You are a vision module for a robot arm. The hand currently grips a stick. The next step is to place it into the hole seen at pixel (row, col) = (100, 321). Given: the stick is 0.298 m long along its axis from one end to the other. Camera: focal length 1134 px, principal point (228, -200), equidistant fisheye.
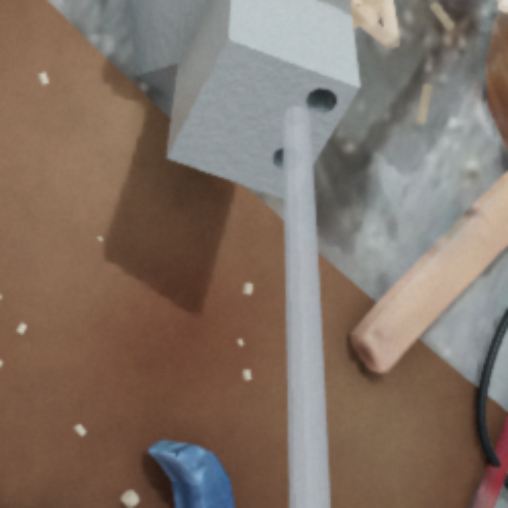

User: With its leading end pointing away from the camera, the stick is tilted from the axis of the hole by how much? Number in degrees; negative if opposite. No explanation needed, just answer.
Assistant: 0

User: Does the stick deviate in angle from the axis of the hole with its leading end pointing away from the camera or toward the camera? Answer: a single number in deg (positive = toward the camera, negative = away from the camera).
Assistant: 0

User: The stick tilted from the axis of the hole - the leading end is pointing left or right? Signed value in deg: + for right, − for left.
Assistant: 0

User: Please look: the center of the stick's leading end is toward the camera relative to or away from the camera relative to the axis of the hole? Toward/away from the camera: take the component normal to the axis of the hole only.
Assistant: Away
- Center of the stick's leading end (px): (296, 116)
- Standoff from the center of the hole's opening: 1.7 mm
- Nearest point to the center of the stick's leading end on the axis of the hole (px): (321, 104)
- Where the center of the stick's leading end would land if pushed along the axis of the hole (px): (296, 112)
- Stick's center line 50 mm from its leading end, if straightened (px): (299, 249)
